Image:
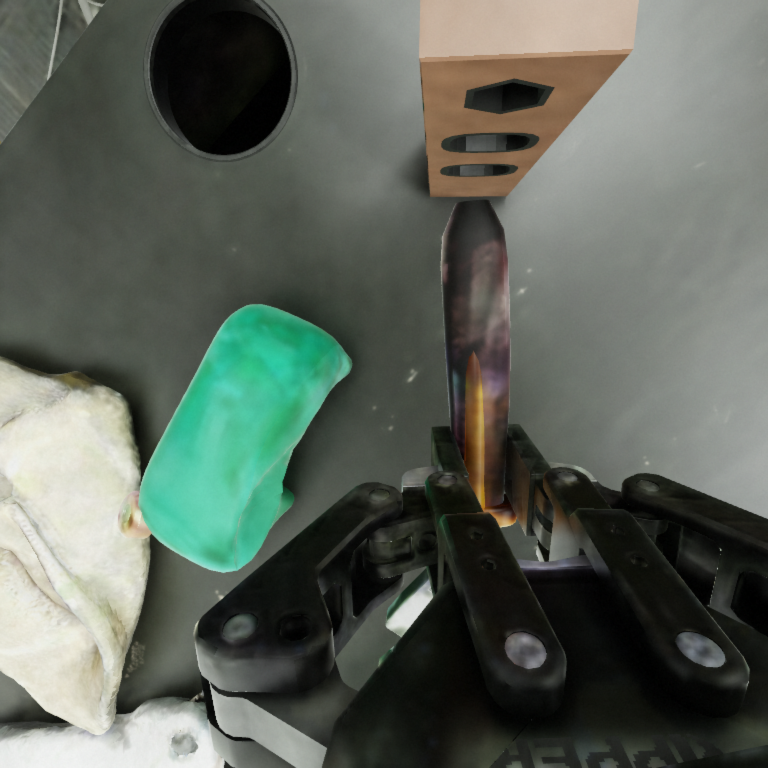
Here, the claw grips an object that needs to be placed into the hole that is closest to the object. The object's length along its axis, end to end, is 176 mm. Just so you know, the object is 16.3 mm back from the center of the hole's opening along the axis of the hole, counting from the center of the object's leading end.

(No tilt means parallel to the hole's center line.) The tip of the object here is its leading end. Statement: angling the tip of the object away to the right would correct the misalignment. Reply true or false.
true

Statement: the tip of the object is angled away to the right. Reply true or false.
false

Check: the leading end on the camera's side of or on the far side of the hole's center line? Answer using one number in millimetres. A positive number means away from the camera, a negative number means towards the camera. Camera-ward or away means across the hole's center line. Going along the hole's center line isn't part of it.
4

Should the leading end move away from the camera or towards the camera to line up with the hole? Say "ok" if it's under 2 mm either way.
Towards

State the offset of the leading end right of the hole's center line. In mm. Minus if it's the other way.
-4

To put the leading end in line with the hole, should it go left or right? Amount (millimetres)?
Right, 4 mm

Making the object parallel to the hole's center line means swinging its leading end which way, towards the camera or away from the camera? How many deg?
Towards, 3°

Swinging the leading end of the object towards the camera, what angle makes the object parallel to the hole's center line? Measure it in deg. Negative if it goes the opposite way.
3

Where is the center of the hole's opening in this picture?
(488,143)

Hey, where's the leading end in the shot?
(472,202)

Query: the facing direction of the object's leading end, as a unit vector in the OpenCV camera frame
[-0.03, -0.99, -0.16]

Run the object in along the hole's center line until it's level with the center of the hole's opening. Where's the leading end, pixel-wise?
(475,147)

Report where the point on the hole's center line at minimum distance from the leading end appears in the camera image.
(485,200)

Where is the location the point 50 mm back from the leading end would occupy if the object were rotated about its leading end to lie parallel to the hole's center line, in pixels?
(465,356)
